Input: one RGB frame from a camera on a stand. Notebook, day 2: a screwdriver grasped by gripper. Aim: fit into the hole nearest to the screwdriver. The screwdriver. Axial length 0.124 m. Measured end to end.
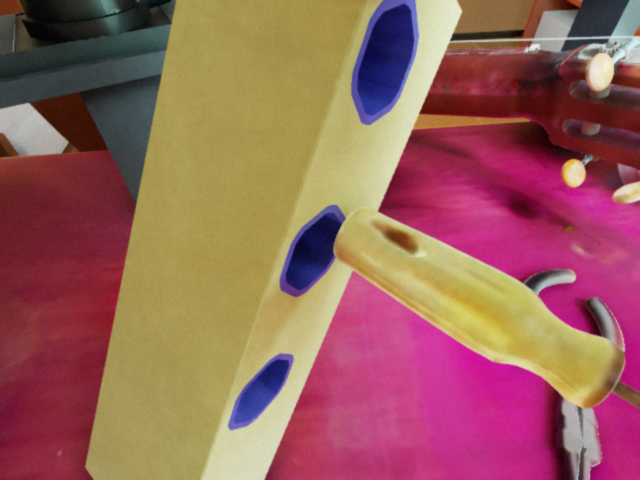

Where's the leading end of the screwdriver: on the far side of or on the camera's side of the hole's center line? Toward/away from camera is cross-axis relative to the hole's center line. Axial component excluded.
far side

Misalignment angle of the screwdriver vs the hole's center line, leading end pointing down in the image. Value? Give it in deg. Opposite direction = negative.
-1

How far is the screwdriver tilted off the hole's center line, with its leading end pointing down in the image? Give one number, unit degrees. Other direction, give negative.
-1

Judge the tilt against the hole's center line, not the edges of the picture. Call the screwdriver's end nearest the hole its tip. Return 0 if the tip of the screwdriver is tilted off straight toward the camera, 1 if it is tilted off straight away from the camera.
0

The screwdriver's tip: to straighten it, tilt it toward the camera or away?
Away, by 2°.

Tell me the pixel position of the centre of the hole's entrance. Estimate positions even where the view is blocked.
(315, 252)

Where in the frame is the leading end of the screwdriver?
(349, 231)

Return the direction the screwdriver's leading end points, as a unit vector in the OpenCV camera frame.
[-0.78, -0.48, 0.40]

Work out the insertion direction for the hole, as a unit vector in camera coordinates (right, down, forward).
[-0.78, -0.45, 0.44]

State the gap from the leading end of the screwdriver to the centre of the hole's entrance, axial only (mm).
5.0

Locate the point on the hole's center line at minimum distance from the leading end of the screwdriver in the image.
(329, 260)

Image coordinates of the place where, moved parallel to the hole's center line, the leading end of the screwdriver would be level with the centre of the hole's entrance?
(335, 224)

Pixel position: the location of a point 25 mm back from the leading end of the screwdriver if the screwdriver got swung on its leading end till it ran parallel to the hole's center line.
(428, 274)

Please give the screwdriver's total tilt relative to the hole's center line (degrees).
2
